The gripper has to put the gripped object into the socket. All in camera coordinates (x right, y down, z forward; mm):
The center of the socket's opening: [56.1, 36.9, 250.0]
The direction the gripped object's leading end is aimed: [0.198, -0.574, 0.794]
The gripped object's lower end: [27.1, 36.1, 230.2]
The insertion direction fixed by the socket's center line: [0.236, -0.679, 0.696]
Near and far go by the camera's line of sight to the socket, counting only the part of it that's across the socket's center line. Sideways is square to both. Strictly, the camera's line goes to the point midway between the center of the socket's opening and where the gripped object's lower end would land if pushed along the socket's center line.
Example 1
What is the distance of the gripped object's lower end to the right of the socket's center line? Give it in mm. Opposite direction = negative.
-24.5

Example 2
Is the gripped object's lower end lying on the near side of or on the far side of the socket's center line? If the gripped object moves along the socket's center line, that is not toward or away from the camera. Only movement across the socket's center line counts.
Near side

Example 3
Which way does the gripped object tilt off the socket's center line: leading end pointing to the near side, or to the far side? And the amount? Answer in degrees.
Far side, 8 degrees
